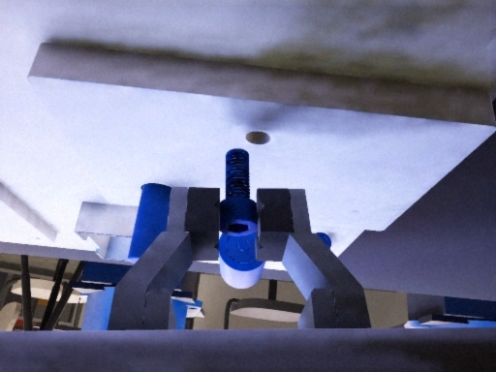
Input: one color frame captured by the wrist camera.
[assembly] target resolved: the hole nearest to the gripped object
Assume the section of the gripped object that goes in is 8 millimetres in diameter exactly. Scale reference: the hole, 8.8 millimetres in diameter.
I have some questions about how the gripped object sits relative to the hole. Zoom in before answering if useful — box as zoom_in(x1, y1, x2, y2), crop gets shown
zoom_in(180, 100, 330, 250)
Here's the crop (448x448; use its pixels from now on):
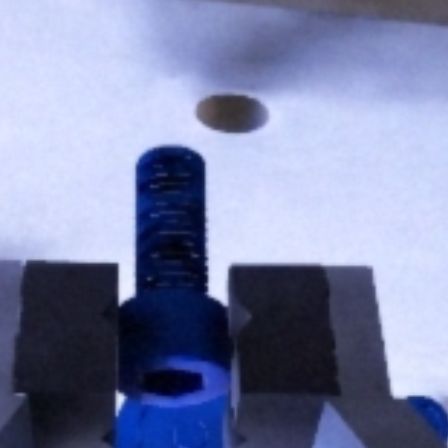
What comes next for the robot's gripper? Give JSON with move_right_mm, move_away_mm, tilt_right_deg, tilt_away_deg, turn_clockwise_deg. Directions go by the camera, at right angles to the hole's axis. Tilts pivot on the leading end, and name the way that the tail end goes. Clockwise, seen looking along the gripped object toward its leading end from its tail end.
{"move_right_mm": 6.7, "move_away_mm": 3.3, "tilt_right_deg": -6, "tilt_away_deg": 7, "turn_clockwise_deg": 0}
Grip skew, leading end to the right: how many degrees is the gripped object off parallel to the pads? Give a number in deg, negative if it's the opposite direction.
0
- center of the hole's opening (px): (232, 114)
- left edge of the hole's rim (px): (195, 111)
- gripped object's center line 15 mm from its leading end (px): (171, 275)
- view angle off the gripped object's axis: 55 degrees
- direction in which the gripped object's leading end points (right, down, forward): [-0.02, -0.86, 0.52]
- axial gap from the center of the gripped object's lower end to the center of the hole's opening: 0.0092 m
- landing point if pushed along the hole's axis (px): (178, 94)
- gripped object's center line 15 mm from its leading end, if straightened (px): (156, 281)
